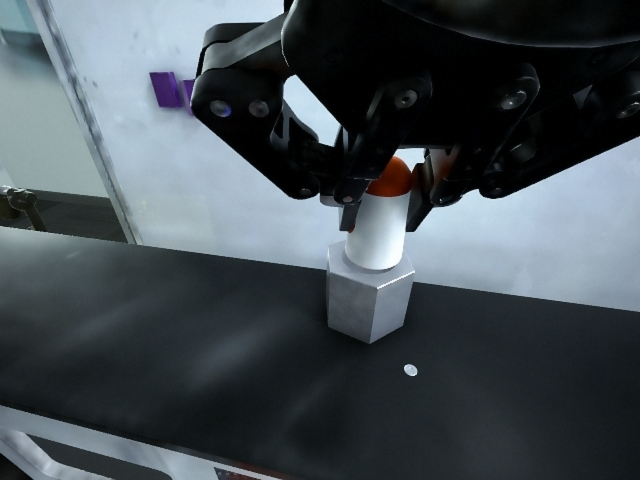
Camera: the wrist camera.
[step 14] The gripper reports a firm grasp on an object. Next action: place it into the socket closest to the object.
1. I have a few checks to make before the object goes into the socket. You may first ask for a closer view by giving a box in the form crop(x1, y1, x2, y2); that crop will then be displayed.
crop(270, 130, 470, 330)
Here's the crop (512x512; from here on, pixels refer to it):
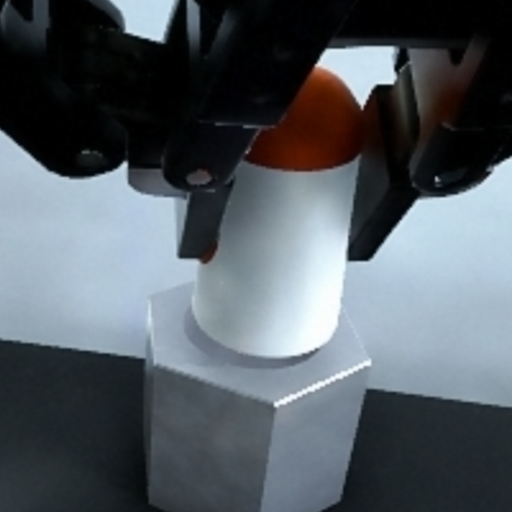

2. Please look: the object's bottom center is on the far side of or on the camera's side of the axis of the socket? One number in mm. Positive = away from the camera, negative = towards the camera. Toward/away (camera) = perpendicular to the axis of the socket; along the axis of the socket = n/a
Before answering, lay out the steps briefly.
Bottom at [263, 312], socket at [252, 326]
Gap along the axis ≈ 8.3 mm
Pushed straight in, it lands at [259, 340]
Its miss has a component of 13.8 px towards the camera
Scale that way ≈ 2.34 px/mm
Offset = 13.8 / 2.34 = 5.9 mm
=> -5.9

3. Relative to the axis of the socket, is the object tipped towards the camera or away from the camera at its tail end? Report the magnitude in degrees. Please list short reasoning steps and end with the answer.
Bottom at [263, 312]
50 mm back along its center line: [291, 112]
If it were straight, that would be at [290, 105]
The difference has a component of 5.9 px towards the camera
At about 1.62 px/mm, that's 5.9 / 1.62 = 3.6 mm
Its tail end leans asin(3.6 / 50) = 4° that way, so its bottom points away from the camera
=> Towards, 4 deg

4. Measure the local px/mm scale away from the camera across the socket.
2.3
